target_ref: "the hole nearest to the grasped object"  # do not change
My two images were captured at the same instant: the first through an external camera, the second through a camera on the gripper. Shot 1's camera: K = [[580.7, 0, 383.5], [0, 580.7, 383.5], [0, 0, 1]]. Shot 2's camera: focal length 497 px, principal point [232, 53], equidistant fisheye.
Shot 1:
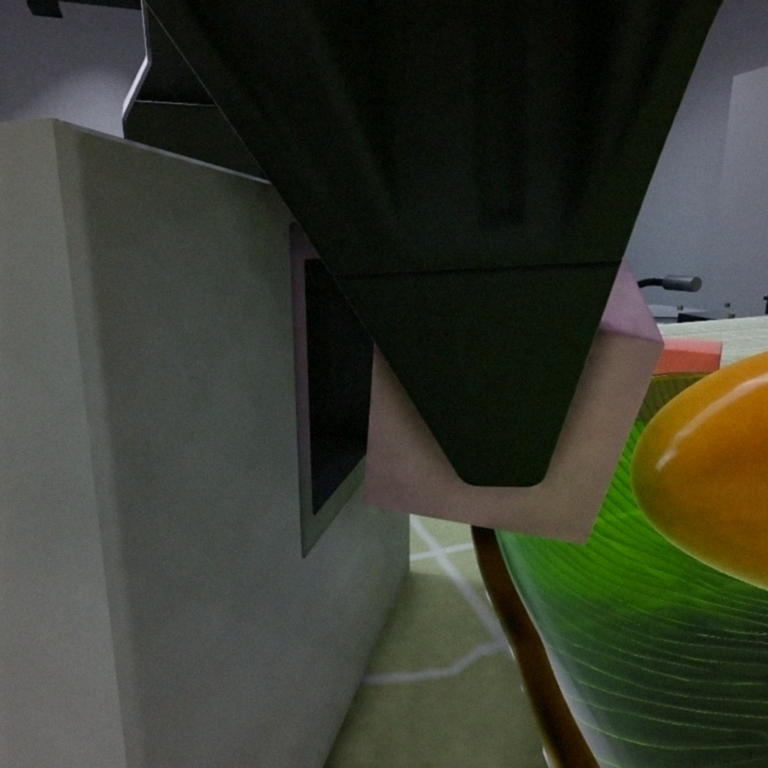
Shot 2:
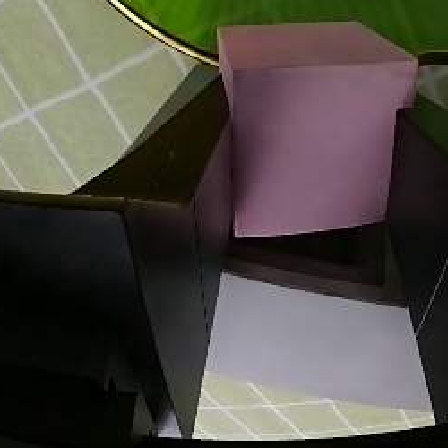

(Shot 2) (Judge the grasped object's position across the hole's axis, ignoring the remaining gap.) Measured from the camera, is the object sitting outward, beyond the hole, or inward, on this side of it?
Inward
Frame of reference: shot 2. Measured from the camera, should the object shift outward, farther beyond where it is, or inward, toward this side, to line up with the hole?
Outward
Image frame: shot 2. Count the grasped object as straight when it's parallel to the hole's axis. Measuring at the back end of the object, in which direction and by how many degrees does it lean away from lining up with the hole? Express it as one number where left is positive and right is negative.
+7°
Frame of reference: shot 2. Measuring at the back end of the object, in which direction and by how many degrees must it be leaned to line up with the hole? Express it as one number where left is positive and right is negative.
-7°
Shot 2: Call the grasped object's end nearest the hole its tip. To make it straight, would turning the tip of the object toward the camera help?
No
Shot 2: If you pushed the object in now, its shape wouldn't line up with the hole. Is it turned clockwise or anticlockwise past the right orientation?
It's turned anticlockwise past it.
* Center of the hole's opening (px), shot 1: [349, 370]
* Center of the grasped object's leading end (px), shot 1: [384, 353]
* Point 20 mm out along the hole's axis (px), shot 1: [472, 375]
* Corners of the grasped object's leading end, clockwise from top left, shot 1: [409, 216], [392, 388], [357, 505], [372, 295]
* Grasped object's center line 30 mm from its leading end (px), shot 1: [577, 383]
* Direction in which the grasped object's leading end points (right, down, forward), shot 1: [-0.98, -0.15, 0.10]
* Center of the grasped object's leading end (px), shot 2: [301, 188]
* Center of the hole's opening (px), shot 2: [298, 200]
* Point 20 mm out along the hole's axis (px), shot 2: [310, 129]
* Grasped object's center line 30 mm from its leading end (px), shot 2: [305, 58]
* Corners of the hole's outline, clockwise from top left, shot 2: [245, 144], [372, 169], [365, 269], [203, 235]
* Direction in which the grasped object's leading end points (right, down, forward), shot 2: [0.03, 0.96, 0.26]
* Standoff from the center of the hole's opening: 6.2 mm
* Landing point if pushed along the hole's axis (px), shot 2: [297, 208]
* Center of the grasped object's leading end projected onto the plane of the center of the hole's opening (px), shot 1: [348, 352]
